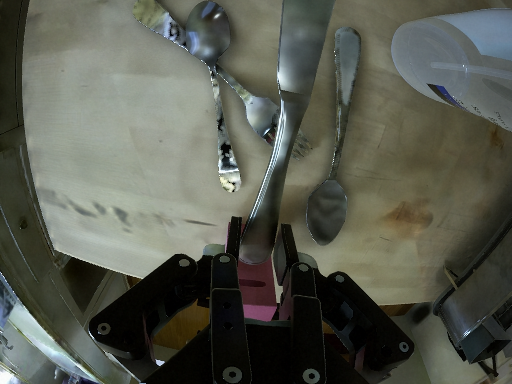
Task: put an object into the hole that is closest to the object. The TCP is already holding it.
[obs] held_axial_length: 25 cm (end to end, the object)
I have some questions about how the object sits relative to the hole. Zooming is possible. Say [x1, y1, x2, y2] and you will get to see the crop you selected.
[150, 120, 350, 320]
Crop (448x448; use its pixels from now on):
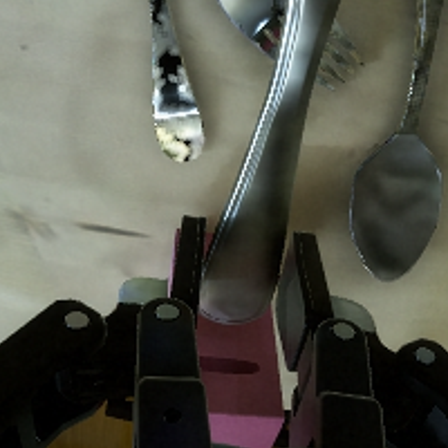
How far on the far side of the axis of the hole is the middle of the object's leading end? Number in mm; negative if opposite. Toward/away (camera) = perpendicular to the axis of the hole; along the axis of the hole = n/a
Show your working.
Leading end at (227, 320), hole at (222, 365)
Gap along the axis ≈ 14.9 mm
Pushed straight in, it lands at (219, 349)
Its miss has a component of 15.0 px away from the camera
Scale that way ≈ 2.17 px/mm
Offset = 15.0 / 2.17 = 6.9 mm
=> 6.9
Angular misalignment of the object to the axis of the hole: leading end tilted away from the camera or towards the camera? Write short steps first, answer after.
If it were straight, the object would be seen about 44° from end-on
It's seen about 34° from end-on
Its tail end leans 44 - 34 = 10° towards the camera, so its leading end points away from the camera
=> away
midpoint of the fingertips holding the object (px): (242, 251)
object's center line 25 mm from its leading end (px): (239, 275)
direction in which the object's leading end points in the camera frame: [-0.16, 0.76, 0.63]
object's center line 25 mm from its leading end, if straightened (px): (241, 264)
